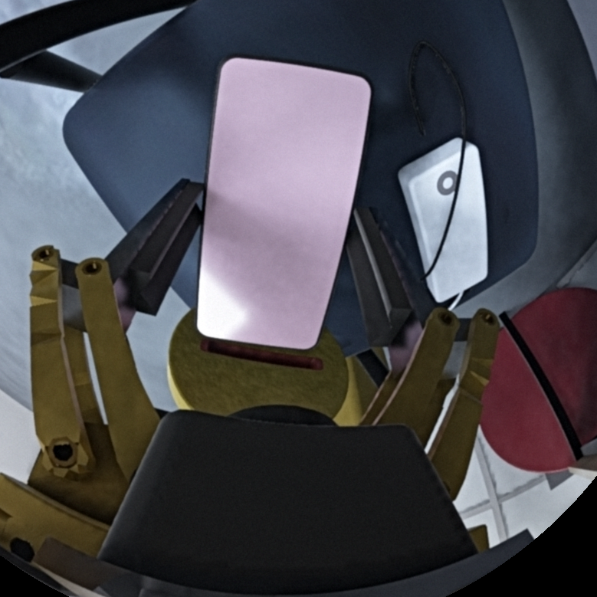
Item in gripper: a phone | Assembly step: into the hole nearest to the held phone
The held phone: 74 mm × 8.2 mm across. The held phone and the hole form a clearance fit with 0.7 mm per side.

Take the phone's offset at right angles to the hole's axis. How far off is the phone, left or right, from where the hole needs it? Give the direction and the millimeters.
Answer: 8.4 mm left
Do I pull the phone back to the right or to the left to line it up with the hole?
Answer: right
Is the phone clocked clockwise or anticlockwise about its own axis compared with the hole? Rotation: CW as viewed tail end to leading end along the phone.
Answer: Clockwise
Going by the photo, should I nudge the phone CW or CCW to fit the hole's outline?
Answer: Nudge it 3° CCW.
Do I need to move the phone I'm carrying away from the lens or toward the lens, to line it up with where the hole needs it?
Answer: I need to move it away from the lens.
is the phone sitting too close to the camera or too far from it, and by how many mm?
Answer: too close to the camera, 7.8 mm
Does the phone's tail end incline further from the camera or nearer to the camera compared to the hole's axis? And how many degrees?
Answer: Further, 9 degrees
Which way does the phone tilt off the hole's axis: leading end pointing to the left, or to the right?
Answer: Right
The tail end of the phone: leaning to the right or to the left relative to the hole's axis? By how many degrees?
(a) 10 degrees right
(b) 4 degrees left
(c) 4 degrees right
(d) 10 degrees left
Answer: d
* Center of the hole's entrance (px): (263, 356)
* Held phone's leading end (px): (255, 342)
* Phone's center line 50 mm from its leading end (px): (267, 270)
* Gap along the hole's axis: 20.4 mm
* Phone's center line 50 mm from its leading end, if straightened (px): (279, 283)
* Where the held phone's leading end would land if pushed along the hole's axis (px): (248, 360)
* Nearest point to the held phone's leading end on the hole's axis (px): (272, 339)
